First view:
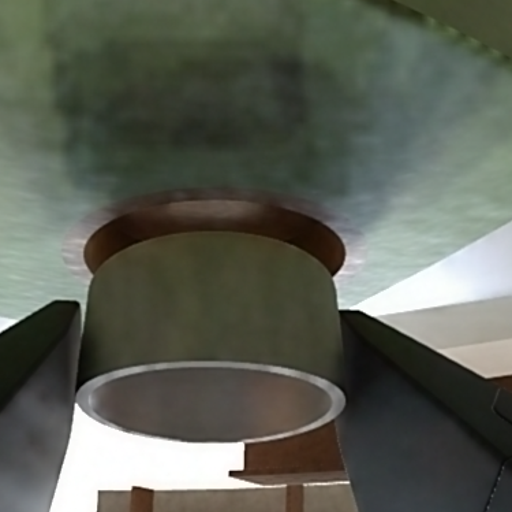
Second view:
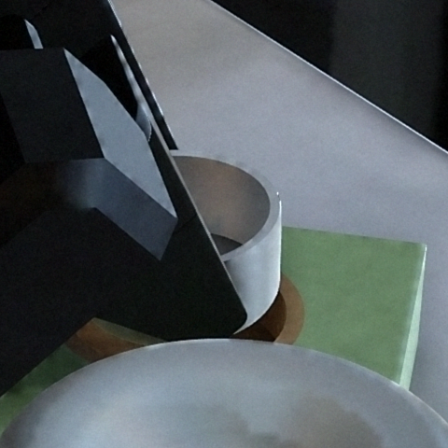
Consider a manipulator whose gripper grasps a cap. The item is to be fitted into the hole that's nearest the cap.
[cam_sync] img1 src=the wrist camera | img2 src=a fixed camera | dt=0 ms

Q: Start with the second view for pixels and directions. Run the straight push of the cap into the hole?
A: Not yet. Tilt the cap's tail end 5° to the right, pivoting on its leading end. Then slide it straight in.
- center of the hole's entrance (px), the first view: (215, 264)
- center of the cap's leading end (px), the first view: (213, 289)
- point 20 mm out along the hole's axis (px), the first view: (212, 390)
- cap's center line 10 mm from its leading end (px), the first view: (211, 349)
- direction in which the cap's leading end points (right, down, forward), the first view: [0.07, -0.86, 0.50]
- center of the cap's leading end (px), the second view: (177, 291)
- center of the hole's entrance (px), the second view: (175, 307)
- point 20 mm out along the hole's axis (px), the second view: (180, 220)
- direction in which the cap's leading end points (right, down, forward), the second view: [0.02, 0.80, 0.60]
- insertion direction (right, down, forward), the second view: [-0.07, 0.81, 0.58]
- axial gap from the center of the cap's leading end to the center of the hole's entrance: 4.0 mm
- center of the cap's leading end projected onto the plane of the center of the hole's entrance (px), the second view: (176, 308)
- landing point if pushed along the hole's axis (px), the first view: (213, 265)
